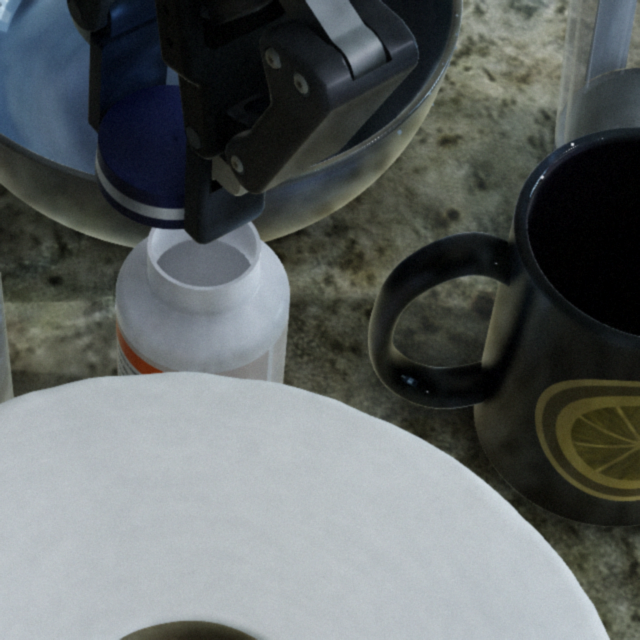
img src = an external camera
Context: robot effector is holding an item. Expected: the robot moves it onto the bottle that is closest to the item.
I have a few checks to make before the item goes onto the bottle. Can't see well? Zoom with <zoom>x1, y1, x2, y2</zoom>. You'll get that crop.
<zoom>0, 70, 300, 370</zoom>
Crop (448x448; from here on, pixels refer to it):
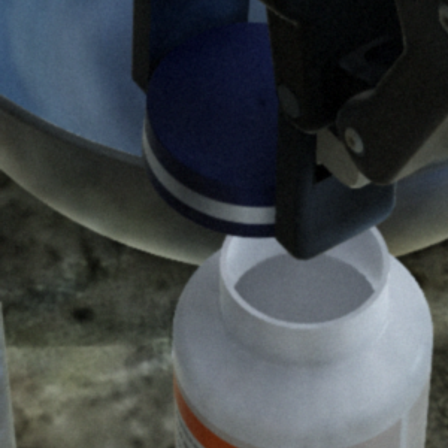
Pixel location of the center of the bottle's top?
(305, 261)
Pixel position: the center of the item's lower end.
(254, 152)
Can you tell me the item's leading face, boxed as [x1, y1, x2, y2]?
[141, 68, 367, 240]
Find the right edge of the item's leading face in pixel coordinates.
(367, 157)
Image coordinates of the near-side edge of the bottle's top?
(304, 329)
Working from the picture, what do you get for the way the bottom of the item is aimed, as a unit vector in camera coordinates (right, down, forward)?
[-0.09, 0.59, 0.80]
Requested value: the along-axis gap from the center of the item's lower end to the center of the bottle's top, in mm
29.3 mm
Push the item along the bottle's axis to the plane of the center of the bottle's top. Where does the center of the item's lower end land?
(254, 255)
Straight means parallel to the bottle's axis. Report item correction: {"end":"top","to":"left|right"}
{"end":"top","to":"left"}
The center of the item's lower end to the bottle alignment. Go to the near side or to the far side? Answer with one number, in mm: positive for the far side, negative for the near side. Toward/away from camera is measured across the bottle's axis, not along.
-1.3
